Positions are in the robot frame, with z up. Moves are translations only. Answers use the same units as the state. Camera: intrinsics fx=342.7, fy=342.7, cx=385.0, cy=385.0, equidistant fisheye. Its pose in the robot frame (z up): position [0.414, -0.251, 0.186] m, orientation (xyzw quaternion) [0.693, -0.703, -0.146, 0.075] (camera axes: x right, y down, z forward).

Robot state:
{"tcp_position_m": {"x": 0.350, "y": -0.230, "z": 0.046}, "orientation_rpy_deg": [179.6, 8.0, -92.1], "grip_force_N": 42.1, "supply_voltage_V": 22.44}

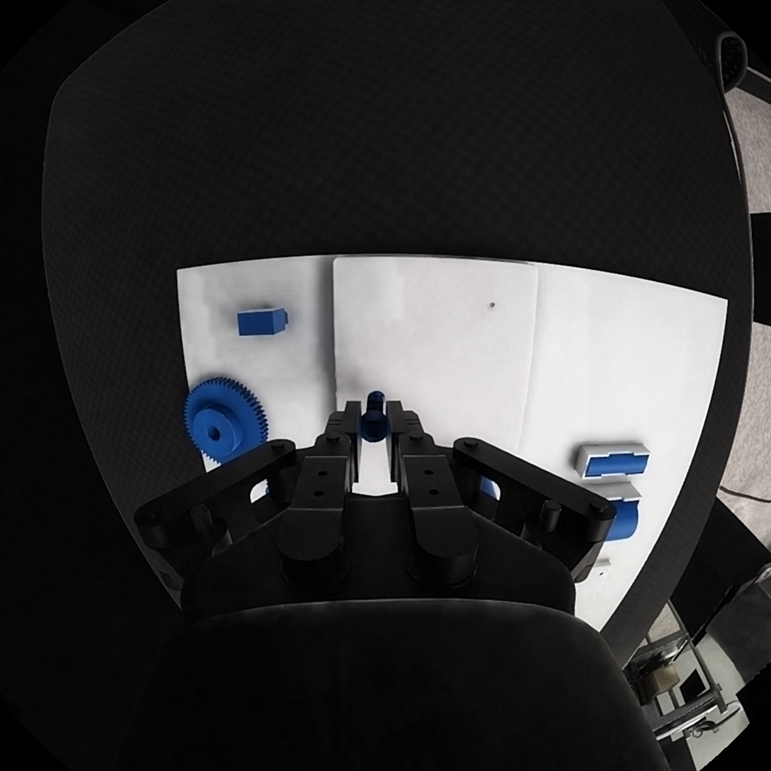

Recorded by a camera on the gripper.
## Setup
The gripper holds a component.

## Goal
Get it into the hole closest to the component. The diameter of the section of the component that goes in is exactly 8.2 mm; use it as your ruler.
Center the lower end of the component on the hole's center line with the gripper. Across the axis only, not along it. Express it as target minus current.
{"x": -0.004, "y": 0.001, "z": 0.000}
